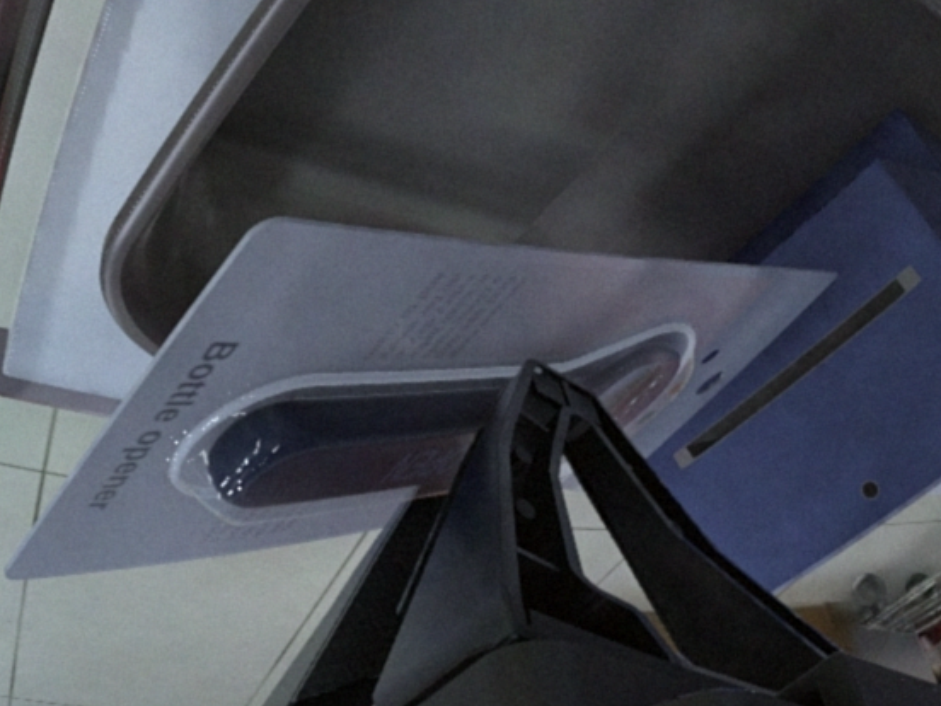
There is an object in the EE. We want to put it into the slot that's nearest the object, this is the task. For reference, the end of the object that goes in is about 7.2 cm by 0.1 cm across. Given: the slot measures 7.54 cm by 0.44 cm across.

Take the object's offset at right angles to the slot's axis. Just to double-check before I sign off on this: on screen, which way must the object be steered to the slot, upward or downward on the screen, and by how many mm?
Downward, 2 mm
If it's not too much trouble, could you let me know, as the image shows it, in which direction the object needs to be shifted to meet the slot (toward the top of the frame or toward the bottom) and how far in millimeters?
Toward the bottom of the frame, 2 mm
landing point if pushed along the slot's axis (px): (789, 367)
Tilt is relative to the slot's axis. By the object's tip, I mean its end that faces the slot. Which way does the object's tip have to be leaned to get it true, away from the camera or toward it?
Toward
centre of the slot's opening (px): (791, 375)
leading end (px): (730, 378)
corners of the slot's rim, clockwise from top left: (685, 446), (896, 278), (906, 291), (693, 460)
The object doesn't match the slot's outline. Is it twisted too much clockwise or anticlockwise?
anticlockwise
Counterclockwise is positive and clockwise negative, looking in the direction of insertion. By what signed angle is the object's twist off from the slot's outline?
+5°
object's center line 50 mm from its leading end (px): (621, 395)
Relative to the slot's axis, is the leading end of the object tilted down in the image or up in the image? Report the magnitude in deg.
0 deg
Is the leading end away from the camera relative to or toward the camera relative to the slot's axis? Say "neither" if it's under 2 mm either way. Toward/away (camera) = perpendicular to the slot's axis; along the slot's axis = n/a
neither
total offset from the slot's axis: 2 mm
